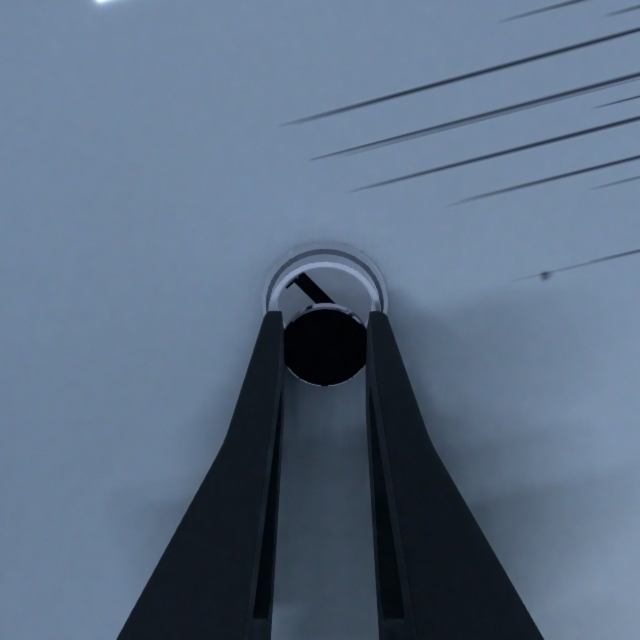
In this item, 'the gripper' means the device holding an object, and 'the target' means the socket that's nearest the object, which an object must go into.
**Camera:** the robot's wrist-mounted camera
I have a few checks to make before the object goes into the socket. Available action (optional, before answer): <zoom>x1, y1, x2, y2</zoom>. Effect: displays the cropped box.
<zoom>160, 210, 430, 480</zoom>
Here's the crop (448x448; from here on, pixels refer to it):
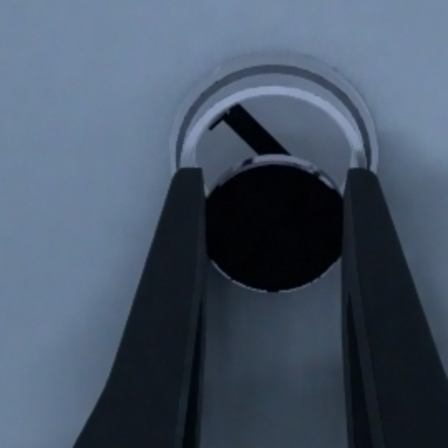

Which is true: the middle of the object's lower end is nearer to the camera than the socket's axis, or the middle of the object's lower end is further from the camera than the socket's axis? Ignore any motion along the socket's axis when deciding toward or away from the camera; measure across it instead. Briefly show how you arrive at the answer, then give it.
Leading end at [274, 219], socket at [273, 174]
Gap along the axis ≈ 2.0 mm
Pushed straight in, it lands at [274, 212]
Its miss has a component of 38.2 px further from the camera
Scale that way ≈ 6.6 px/mm
Offset = 38.2 / 6.6 = 5.8 mm
So: Further

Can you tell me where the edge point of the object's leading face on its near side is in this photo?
[274, 151]

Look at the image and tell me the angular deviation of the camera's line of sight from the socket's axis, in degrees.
24 degrees

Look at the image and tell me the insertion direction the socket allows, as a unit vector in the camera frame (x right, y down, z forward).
[0.01, -0.41, 0.91]

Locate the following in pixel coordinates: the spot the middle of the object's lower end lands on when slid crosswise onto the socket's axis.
[273, 180]
